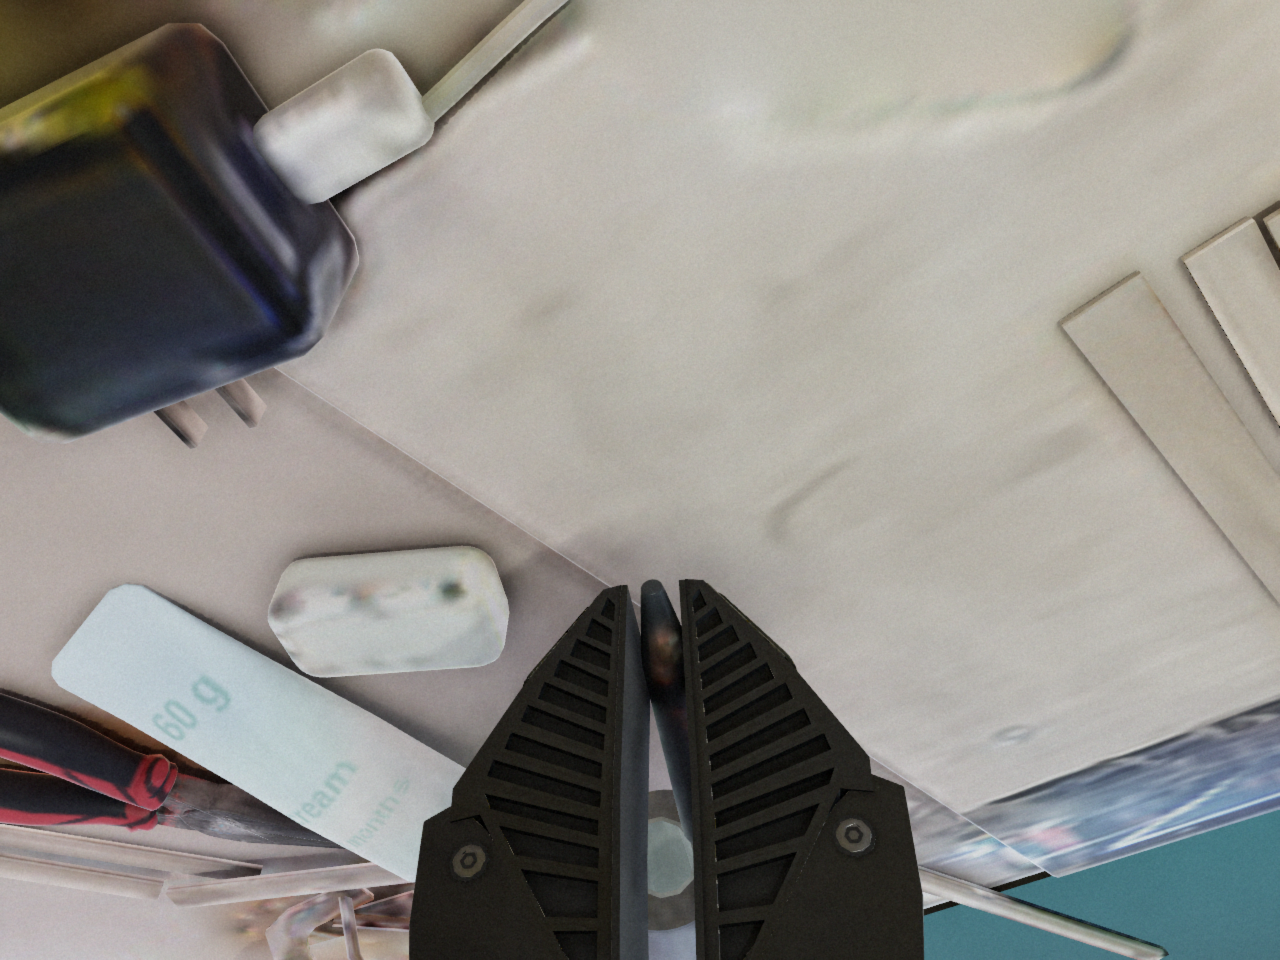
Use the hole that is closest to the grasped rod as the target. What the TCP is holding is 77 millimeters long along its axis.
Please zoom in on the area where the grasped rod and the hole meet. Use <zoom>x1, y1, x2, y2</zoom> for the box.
<zoom>590, 700, 840, 950</zoom>
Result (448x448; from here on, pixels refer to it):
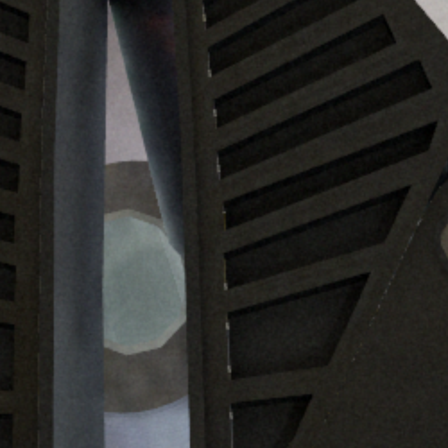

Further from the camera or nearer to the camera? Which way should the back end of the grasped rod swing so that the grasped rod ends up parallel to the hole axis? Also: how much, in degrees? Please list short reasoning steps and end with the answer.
If it were straight, the grasped rod would be seen about 26° from end-on
It's seen about 31° from end-on
Its back end leans 31 - 26 = 5° further from the camera, so its leading end points nearer to the camera
Answer: nearer, 5 degrees

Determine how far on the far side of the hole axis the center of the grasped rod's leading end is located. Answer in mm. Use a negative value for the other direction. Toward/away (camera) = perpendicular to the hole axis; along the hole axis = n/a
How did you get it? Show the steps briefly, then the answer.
Leading end at (205,230), hole at (127,279)
Gap along the axis ≈ 2.2 mm
Pushed straight in, it lands at (207,238)
Its miss has a component of 11.3 px further from the camera
Scale that way ≈ 7.74 px/mm
Offset = 11.3 / 7.74 = 1.5 mm
Answer: 1.5

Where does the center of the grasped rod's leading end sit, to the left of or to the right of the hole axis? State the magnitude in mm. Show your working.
Leading end at (205,230), hole at (127,279)
Gap along the axis ≈ 2.2 mm
Pushed straight in, it lands at (207,238)
Its miss has a component of 88.6 px to the right
Scale that way ≈ 7.97 px/mm
Offset = 88.6 / 7.97 = 11.1 mm
Answer: right, 11.1 mm

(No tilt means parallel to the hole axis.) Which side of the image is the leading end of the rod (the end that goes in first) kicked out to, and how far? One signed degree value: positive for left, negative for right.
2°

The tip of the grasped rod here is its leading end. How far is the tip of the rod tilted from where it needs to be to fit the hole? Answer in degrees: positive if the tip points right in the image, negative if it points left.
-2°
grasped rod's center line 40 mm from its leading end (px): (162,32)
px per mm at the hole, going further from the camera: 7.8
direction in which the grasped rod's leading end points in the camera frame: [0.16, 0.79, 0.60]
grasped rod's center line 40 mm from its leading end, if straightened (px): (158,61)
